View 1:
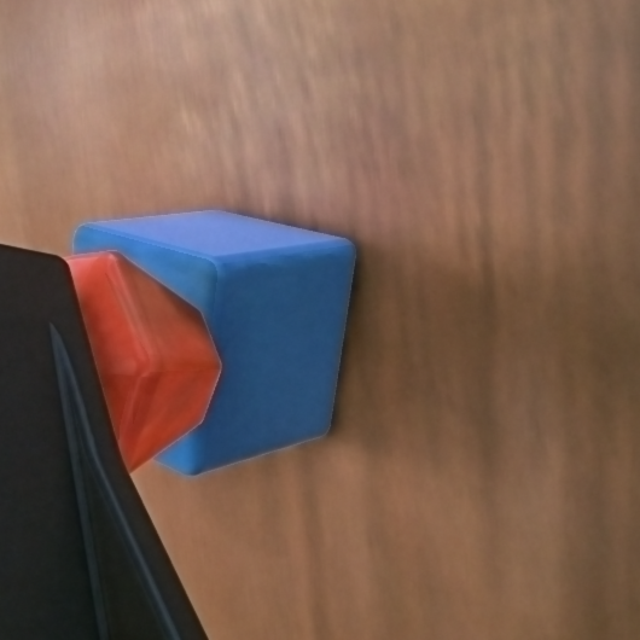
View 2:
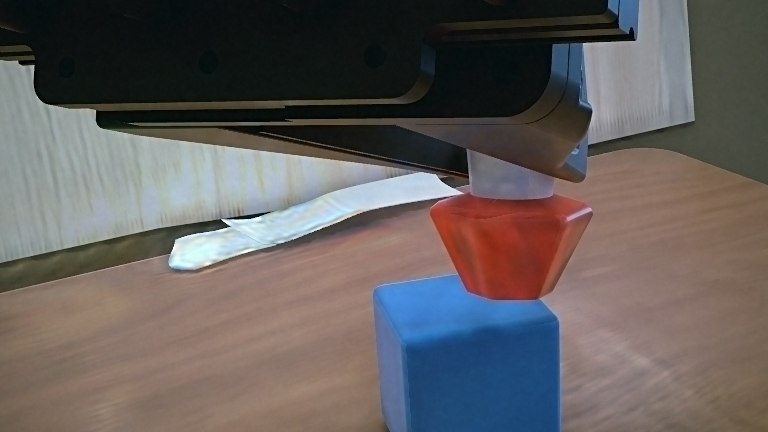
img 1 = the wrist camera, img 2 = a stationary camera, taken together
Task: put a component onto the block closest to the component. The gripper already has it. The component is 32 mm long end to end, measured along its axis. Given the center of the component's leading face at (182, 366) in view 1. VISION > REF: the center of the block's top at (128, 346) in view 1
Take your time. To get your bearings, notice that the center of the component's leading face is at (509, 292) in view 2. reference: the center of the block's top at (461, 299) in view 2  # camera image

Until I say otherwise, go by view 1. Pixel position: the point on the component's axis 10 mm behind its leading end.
(114, 366)
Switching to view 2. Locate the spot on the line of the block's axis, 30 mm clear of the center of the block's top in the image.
(454, 153)
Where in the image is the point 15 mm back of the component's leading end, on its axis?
(511, 209)
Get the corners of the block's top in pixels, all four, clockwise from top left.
(370, 284), (512, 262), (561, 317), (403, 343)
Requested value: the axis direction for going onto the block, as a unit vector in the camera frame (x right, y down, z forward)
[0.07, 0.94, 0.34]
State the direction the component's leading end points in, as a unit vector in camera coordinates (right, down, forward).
[0.00, 0.99, 0.15]
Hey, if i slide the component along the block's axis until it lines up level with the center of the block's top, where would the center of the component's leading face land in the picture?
(510, 335)
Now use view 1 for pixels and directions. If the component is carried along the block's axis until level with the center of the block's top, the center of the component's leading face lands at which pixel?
(229, 356)
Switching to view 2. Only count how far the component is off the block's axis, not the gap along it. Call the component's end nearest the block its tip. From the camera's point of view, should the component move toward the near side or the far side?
Toward the far side.
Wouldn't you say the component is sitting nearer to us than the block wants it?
Yes
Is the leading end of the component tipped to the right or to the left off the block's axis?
left
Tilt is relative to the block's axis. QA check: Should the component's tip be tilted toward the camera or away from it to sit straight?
The tip should be tilted 12° away from the camera.
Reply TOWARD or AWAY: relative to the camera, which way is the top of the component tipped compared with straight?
AWAY
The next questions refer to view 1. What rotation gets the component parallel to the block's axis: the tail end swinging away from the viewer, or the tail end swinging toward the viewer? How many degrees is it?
7° toward
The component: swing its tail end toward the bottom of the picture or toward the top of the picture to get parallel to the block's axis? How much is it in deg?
10° down
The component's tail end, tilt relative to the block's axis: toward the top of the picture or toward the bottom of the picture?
up
